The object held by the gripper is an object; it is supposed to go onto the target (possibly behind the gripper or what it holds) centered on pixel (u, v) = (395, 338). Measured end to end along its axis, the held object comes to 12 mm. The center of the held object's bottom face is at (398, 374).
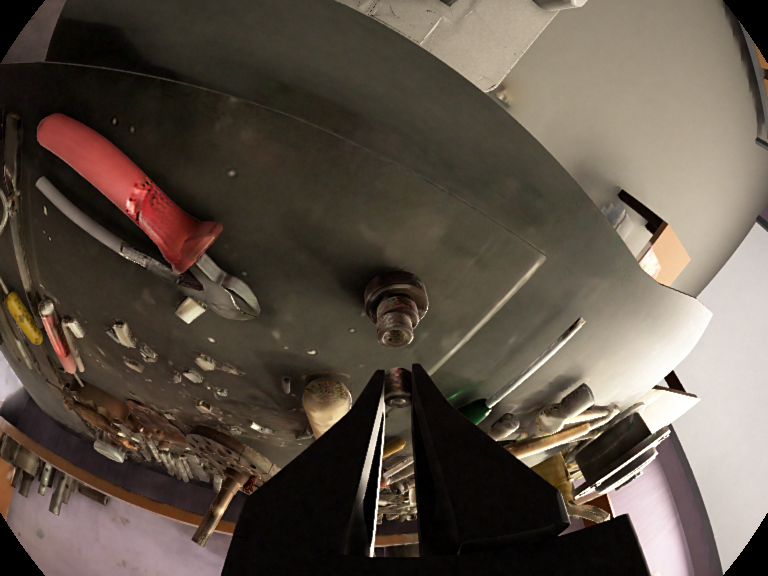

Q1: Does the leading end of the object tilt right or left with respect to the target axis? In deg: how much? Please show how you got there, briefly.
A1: Leading end at (398, 374)
10 mm back along its center line: (398, 397)
If it were straight, that would be at (400, 396)
The difference has a component of 2.5 px left
At about 2.73 px/mm, that's 2.5 / 2.73 = 0.9 mm
Its tail end leans asin(0.9 / 10) = 5° that way, so its leading end points right
Final answer: 5° right
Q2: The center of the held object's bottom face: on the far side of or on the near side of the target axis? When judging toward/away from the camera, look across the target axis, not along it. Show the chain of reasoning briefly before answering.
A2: Leading end at (398, 374), target at (395, 338)
Gap along the axis ≈ 19.9 mm
Pushed straight on, it lands at (393, 335)
Its miss has a component of 2.8 px to the near side
Scale that way ≈ 1.5 px/mm
Offset = 2.8 / 1.5 = 1.9 mm
Final answer: Near side
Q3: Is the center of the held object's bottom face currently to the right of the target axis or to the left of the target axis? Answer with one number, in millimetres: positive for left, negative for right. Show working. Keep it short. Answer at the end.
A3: Leading end at (398, 374), target at (395, 338)
Gap along the axis ≈ 19.9 mm
Pushed straight on, it lands at (393, 335)
Its miss has a component of 1.6 px left
Scale that way ≈ 2.32 px/mm
Offset = 1.6 / 2.32 = 0.7 mm
Final answer: 0.7
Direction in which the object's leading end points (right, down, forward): [0.02, -0.66, 0.75]
